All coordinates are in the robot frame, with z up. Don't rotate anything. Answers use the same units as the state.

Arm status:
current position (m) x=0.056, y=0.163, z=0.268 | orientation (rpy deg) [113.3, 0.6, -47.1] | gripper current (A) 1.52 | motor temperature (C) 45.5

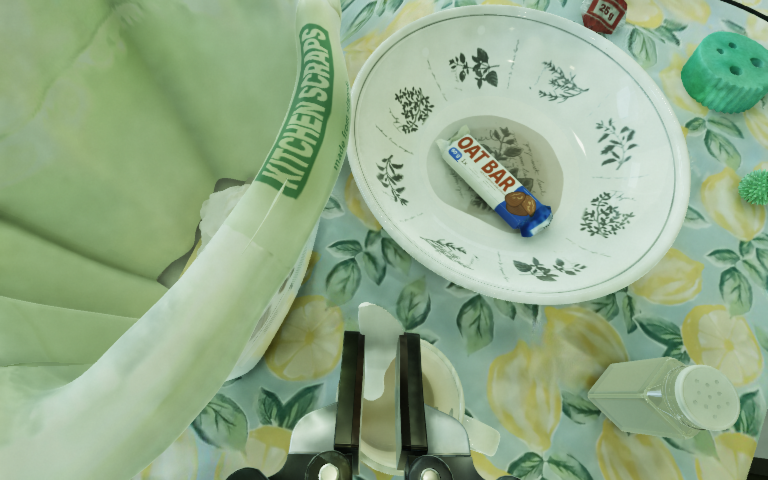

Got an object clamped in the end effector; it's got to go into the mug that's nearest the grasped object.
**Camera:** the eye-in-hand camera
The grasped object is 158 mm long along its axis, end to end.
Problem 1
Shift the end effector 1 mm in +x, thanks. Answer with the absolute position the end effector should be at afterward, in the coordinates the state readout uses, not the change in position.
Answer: x=0.057, y=0.163, z=0.268
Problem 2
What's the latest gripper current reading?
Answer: 1.52 A
